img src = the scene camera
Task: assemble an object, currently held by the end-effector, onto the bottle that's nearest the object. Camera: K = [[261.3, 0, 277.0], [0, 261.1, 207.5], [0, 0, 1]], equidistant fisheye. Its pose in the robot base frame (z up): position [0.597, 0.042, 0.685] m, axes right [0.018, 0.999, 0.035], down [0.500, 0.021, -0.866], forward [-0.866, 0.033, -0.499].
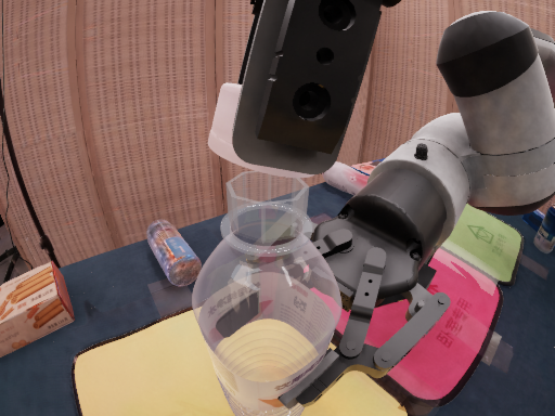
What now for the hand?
Swing the object's top 14 deg left and 2 deg toward the camera, pivoting on its leading end. Shift the object 1.3 mm right and 4.3 mm away from the camera. Then push it straight on.
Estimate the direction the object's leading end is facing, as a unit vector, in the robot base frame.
[0.04, -0.24, -0.97]
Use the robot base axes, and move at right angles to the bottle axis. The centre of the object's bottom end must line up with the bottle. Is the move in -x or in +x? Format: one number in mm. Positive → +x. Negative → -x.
-4.3
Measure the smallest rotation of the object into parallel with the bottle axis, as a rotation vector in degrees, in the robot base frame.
[14, 2, 0]
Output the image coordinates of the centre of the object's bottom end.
(263, 153)
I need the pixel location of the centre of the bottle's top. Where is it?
(267, 184)
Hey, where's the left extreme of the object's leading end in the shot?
(208, 140)
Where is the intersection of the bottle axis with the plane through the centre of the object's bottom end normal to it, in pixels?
(267, 149)
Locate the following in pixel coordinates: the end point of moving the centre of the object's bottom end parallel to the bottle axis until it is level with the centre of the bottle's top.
(262, 190)
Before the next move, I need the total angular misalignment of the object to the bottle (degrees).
14
